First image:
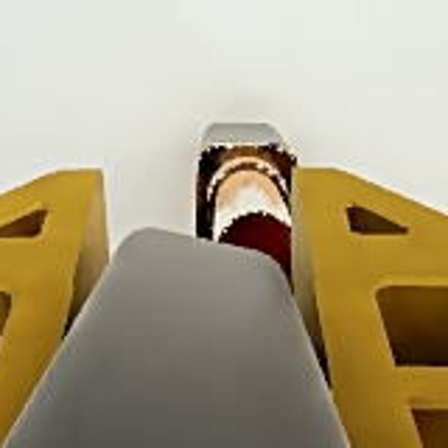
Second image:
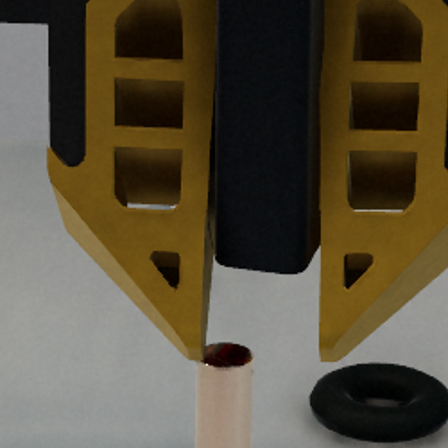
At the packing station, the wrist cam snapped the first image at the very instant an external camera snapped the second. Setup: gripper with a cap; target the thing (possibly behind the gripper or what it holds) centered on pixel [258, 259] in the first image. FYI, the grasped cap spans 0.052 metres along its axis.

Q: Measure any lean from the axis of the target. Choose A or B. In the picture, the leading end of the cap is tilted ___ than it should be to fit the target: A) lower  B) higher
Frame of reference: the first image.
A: A
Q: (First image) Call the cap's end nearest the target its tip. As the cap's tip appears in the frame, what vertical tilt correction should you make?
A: Tip tilted up
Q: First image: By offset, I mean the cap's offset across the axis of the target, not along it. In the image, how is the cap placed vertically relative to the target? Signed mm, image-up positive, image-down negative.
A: -2.3 mm
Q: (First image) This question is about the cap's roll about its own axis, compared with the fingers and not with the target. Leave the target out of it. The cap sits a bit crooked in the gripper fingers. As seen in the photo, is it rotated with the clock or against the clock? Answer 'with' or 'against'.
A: with
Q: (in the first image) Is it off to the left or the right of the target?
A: left
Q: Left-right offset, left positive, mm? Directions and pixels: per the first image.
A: 6.3 mm
